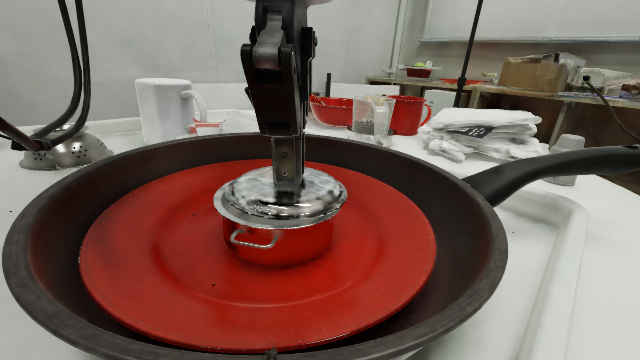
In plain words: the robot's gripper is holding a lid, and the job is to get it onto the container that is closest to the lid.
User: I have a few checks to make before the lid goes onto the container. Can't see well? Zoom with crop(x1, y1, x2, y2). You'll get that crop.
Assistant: crop(190, 40, 450, 300)
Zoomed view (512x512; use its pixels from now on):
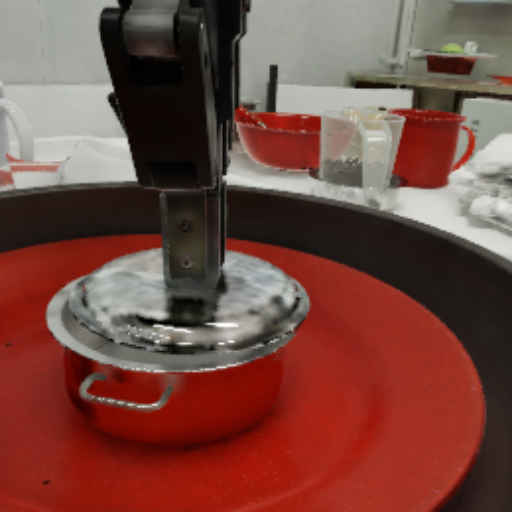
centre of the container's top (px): (177, 304)
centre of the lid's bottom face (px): (192, 295)
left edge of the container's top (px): (48, 303)
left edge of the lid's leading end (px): (71, 294)
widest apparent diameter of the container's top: 256 px
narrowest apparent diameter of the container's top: 111 px
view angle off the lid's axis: 66 deg
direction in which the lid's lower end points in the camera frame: [-0.06, 0.92, 0.38]
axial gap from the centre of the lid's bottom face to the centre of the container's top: 1.4 mm
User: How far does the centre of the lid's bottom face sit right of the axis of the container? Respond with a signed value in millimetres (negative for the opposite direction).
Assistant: 6.0
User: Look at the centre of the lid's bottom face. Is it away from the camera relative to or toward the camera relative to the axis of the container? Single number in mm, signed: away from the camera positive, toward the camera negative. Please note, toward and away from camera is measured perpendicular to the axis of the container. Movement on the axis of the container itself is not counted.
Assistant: 5.8
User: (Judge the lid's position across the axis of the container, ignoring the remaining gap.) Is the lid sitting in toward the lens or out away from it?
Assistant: out
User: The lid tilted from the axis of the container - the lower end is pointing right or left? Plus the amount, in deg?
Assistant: 0 deg
